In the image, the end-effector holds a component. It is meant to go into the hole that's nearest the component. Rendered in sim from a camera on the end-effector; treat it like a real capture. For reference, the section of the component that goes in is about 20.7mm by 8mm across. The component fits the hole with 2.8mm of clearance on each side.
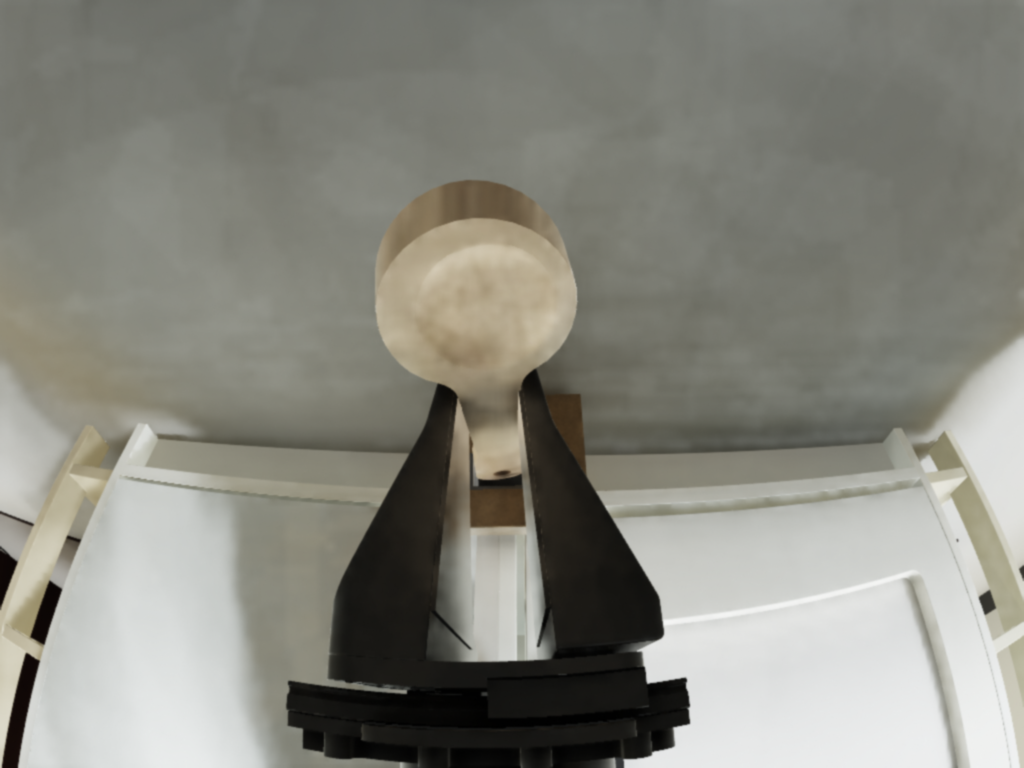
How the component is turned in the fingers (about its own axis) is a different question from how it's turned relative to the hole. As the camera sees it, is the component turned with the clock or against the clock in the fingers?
against

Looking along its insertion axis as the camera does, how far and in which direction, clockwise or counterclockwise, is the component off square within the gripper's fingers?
It's 7° counterclockwise off square in the fingers.

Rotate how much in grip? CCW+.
-7°

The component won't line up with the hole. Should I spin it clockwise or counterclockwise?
Spin it 8° clockwise.

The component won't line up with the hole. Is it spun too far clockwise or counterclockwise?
It's spun 8° too far counterclockwise.

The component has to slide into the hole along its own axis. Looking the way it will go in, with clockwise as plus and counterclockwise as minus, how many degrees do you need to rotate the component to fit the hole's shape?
+8°

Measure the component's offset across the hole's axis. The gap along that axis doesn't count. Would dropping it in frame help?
No
